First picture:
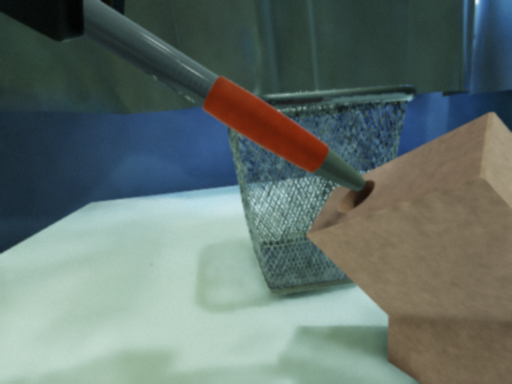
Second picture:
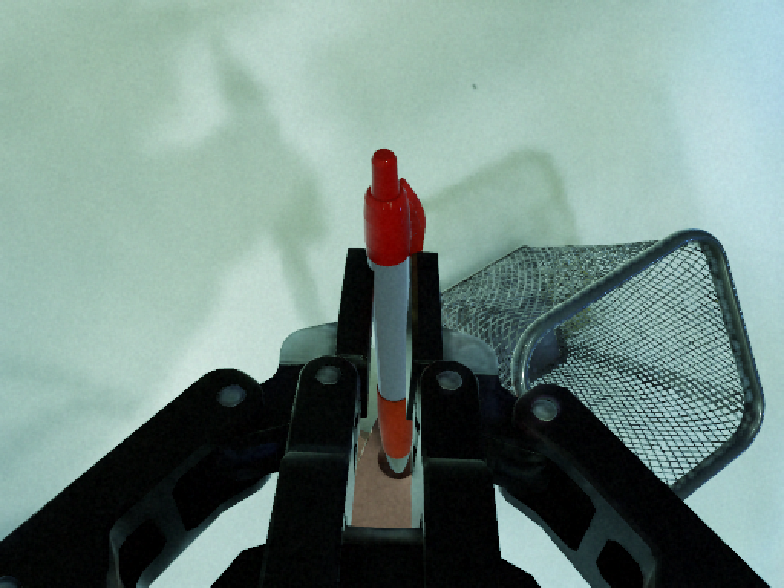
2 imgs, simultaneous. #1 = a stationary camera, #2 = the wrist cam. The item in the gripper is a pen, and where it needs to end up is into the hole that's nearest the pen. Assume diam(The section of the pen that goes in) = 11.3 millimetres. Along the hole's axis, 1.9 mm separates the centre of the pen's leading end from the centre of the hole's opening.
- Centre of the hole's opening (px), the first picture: (355, 196)
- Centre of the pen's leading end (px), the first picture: (361, 185)
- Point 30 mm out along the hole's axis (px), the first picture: (293, 132)
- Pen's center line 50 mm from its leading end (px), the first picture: (227, 102)
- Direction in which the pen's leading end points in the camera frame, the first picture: [0.86, 0.48, 0.18]
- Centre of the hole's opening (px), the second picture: (397, 459)
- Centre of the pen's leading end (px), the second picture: (398, 467)
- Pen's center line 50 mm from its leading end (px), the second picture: (395, 396)
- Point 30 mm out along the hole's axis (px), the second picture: (413, 432)
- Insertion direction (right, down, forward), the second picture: [-0.18, 0.51, 0.84]
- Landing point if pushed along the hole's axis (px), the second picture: (397, 469)
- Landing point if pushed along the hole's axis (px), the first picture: (365, 189)
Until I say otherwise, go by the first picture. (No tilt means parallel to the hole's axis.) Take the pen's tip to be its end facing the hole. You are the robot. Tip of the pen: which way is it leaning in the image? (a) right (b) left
a
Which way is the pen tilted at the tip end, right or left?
Right
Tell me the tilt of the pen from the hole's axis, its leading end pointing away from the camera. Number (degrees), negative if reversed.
7.9
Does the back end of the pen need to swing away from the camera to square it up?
Yes
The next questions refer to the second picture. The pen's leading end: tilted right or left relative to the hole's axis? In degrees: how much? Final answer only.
Right, 11.7°
